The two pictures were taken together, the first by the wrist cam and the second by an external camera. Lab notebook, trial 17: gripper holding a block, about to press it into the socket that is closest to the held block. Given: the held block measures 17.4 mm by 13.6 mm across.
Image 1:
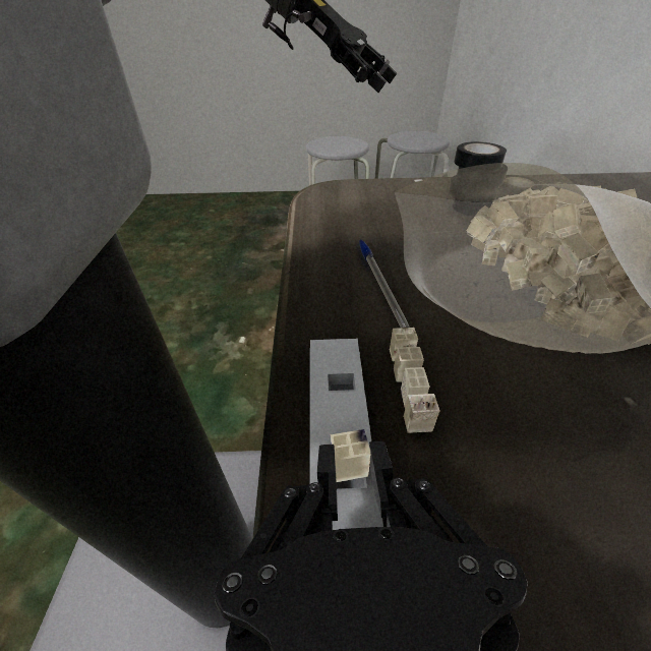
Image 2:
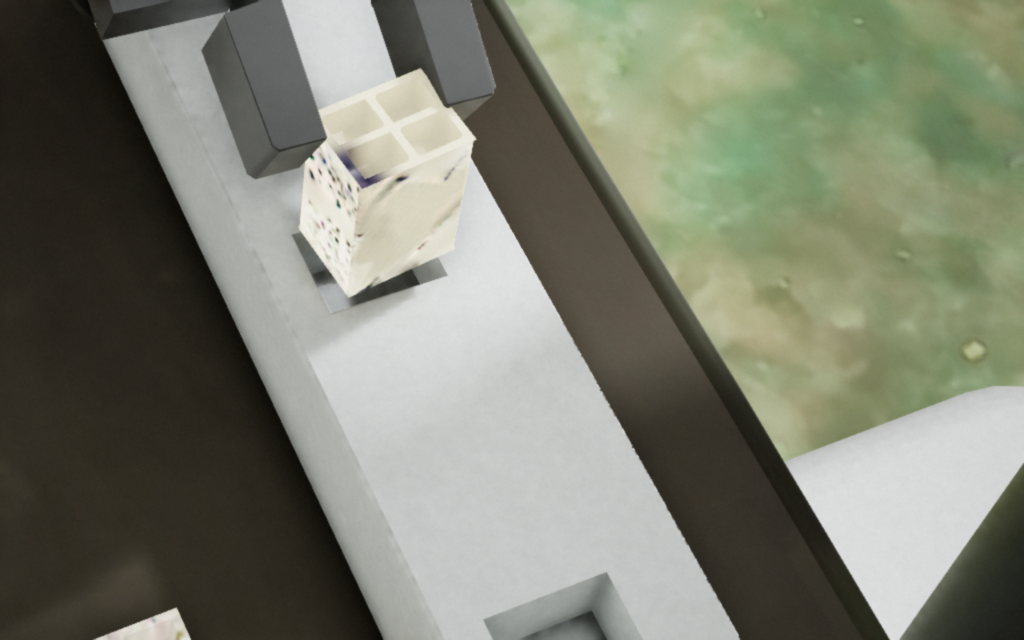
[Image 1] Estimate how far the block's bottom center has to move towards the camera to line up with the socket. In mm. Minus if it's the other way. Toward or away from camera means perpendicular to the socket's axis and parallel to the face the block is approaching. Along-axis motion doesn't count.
2

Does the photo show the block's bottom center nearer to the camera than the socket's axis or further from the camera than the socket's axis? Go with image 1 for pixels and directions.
Further

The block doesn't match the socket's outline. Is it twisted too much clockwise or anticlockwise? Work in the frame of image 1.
anticlockwise

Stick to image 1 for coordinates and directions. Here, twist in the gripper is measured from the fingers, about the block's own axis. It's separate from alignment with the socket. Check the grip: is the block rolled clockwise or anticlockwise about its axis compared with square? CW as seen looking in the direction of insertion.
Anticlockwise
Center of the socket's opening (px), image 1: (348, 475)
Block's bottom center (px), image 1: (349, 466)
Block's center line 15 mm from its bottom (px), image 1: (349, 453)
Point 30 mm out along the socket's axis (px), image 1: (350, 447)
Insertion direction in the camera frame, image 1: [0.01, 0.74, 0.67]
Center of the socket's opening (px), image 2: (369, 255)
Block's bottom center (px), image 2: (376, 237)
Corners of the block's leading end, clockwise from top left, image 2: (297, 226), (403, 180), (455, 248), (348, 297)
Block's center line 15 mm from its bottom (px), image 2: (386, 170)
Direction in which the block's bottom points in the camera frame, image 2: [-0.14, 0.56, 0.82]
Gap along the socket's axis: 6 mm
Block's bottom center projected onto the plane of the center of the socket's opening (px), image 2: (373, 263)
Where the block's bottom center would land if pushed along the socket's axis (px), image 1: (349, 472)
